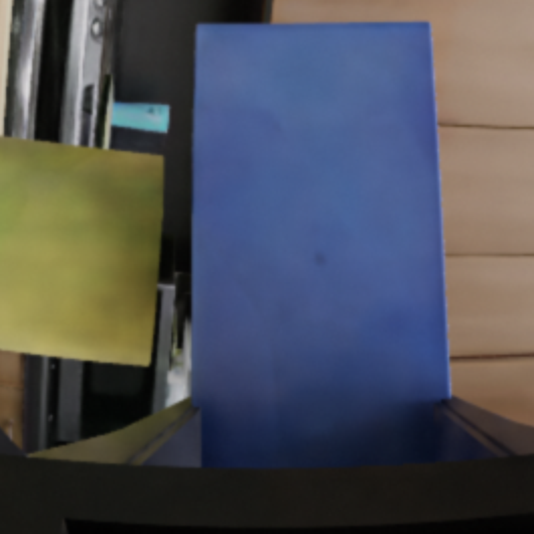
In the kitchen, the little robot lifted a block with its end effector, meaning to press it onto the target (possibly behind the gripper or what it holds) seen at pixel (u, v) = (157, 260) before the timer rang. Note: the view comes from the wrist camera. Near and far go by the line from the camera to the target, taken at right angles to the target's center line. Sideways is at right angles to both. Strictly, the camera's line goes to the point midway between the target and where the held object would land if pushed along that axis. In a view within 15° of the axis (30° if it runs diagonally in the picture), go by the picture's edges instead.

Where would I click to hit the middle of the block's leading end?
(213, 276)
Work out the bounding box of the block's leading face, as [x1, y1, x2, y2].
[190, 18, 230, 522]
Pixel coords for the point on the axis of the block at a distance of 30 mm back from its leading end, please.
(382, 274)
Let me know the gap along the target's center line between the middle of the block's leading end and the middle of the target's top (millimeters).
10.2 mm
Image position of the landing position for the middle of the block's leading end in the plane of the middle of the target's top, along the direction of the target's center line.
(156, 271)
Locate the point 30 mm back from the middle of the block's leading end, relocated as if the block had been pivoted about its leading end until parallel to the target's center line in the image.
(379, 283)
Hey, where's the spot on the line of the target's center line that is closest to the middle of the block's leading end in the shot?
(215, 265)
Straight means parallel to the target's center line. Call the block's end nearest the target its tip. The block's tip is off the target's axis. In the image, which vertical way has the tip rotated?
Down
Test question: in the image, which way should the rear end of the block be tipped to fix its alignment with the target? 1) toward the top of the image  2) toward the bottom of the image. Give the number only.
2
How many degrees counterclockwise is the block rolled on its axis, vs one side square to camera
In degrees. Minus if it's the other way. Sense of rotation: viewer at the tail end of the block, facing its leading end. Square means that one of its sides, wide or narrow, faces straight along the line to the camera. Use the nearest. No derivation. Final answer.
-2
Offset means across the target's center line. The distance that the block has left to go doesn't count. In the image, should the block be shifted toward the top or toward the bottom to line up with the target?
Toward the top
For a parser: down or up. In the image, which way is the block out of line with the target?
down
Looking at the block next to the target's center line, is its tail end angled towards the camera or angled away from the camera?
Towards
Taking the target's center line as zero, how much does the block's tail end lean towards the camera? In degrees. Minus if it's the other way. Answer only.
+9
